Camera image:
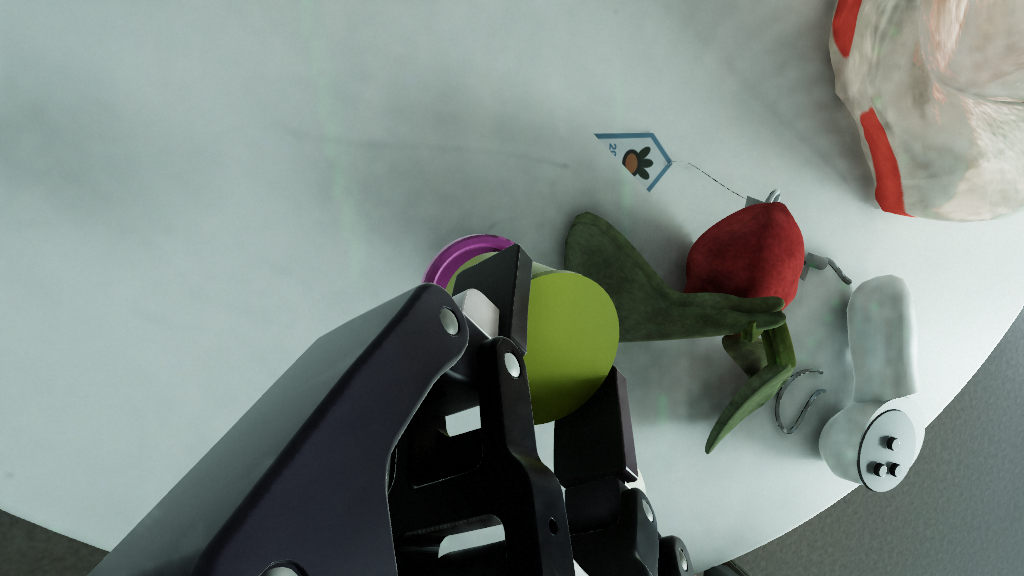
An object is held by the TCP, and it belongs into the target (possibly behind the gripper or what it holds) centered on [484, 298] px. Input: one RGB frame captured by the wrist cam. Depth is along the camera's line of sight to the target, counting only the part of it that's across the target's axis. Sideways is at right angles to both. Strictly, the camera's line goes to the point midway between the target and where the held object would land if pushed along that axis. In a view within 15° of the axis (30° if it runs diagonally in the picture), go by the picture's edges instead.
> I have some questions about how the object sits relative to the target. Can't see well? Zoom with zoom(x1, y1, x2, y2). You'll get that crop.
zoom(380, 190, 610, 420)
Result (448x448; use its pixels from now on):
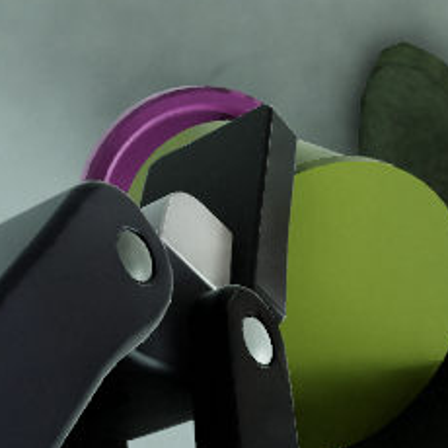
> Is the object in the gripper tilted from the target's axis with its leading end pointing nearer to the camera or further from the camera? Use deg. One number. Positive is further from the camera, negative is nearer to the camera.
-6
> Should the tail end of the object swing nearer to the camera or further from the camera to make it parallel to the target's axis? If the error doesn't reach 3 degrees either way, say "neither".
nearer
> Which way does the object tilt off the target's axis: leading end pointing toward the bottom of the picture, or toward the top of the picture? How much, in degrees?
6 degrees up
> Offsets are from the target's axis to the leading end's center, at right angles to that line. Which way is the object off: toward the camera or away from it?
Toward the camera, 3.0 mm.
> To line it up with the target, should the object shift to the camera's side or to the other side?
the other side
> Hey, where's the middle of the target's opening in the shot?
(203, 212)
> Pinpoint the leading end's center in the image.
(213, 214)
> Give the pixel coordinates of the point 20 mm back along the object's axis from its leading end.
(257, 251)
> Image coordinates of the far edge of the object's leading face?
(286, 251)
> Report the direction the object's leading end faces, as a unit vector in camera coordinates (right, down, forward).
[-0.41, -0.30, 0.86]
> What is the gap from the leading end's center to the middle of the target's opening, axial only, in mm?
12.3
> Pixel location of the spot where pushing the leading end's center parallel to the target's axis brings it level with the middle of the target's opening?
(192, 203)
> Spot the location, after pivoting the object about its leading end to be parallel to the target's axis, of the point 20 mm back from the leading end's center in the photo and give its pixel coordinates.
(253, 235)
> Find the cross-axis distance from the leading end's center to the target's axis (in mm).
3.1
